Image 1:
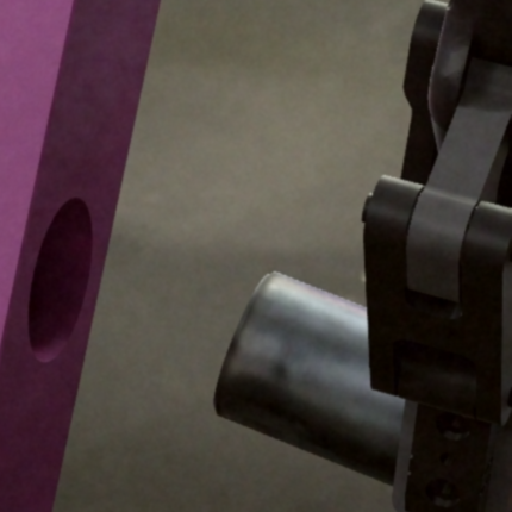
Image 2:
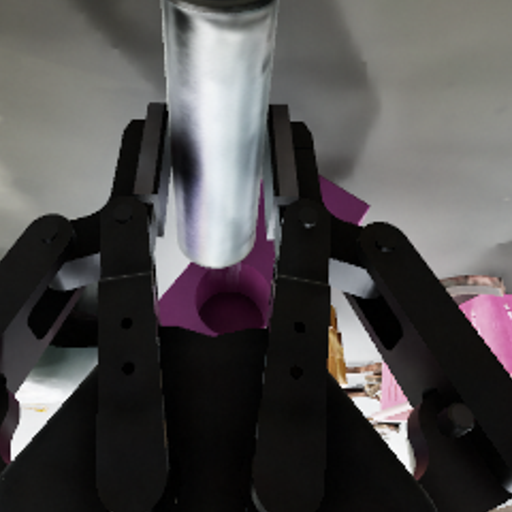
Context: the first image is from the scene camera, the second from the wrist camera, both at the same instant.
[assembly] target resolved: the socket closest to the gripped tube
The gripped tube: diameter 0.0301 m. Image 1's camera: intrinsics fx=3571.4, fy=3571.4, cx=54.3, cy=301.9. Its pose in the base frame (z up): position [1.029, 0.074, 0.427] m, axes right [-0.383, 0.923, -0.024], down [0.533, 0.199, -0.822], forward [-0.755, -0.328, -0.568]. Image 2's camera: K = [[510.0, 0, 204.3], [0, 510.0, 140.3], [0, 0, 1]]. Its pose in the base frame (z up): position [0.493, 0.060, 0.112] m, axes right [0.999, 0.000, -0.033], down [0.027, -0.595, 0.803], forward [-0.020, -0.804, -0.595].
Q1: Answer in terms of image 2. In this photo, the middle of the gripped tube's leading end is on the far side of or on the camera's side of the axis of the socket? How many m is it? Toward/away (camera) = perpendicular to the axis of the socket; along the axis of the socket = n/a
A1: 0.0112 m to the far side

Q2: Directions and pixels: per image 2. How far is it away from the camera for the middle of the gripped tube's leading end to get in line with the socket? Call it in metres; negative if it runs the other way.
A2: -0.0112

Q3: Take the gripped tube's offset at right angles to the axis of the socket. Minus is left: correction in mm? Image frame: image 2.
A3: 9.3 mm

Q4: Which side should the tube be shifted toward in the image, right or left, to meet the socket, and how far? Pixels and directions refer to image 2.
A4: Right, 9.3 mm

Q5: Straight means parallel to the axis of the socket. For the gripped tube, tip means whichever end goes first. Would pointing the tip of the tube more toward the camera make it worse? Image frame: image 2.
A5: Yes

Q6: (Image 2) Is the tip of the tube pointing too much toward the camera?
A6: Yes

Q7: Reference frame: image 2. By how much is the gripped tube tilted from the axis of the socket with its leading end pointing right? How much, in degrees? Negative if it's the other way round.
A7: 1

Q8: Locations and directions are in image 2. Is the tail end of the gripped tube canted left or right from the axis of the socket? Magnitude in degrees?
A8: 1° left
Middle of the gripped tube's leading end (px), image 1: (241, 341)
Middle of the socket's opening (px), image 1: (60, 280)
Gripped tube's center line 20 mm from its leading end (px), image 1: (336, 379)
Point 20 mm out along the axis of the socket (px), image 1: (156, 300)
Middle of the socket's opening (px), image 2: (233, 298)
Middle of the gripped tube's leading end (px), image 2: (215, 236)
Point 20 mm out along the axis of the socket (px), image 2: (235, 280)
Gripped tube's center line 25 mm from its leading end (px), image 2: (216, 191)
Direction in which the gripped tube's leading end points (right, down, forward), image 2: [0.00, 0.75, 0.66]
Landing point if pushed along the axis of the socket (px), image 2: (214, 271)
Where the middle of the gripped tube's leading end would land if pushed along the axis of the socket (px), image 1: (78, 306)
